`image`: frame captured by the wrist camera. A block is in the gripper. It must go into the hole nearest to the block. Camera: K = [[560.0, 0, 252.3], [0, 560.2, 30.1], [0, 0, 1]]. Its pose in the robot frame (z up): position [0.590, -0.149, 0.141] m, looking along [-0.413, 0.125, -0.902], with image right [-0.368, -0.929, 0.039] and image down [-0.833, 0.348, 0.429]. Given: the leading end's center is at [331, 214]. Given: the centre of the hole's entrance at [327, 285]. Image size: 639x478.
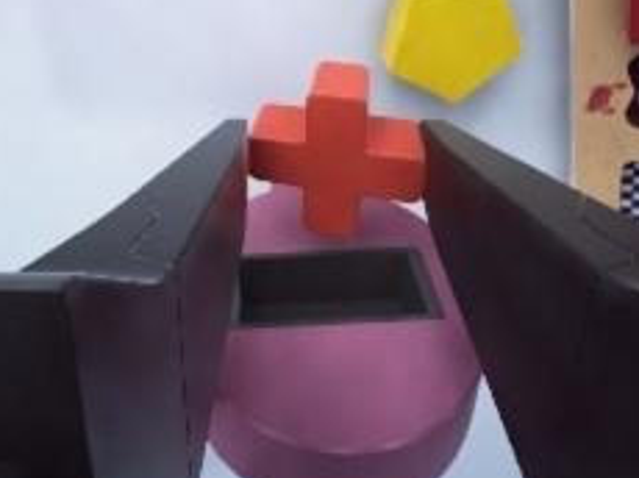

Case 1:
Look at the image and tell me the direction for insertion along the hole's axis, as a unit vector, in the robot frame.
[-0.94, 0.35, 0.00]
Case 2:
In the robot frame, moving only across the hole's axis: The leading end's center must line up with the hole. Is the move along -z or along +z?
+z
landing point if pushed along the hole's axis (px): [329, 252]
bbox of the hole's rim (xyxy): [237, 251, 429, 323]
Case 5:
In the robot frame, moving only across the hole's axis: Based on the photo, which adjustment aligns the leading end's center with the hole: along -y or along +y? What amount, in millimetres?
+y, 1.6 mm
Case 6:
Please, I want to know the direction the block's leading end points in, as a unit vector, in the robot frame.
[-0.94, 0.35, -0.02]
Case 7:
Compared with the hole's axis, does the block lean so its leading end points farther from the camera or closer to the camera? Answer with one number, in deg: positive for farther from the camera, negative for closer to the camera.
1.0
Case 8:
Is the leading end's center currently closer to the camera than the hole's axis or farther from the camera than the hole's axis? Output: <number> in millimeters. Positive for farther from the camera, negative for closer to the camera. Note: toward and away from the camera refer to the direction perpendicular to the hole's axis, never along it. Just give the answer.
8.4
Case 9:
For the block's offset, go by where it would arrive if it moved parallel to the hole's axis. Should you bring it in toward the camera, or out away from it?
In toward the camera
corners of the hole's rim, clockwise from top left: [237, 259], [406, 251], [429, 314], [238, 323]
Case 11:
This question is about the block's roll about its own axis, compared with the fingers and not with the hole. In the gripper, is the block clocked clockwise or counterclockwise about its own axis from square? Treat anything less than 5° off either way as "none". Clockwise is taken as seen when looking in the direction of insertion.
clockwise
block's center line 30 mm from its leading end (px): [339, 91]
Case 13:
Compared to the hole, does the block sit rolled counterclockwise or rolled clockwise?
clockwise
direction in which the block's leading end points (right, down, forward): [0.01, 0.89, 0.45]
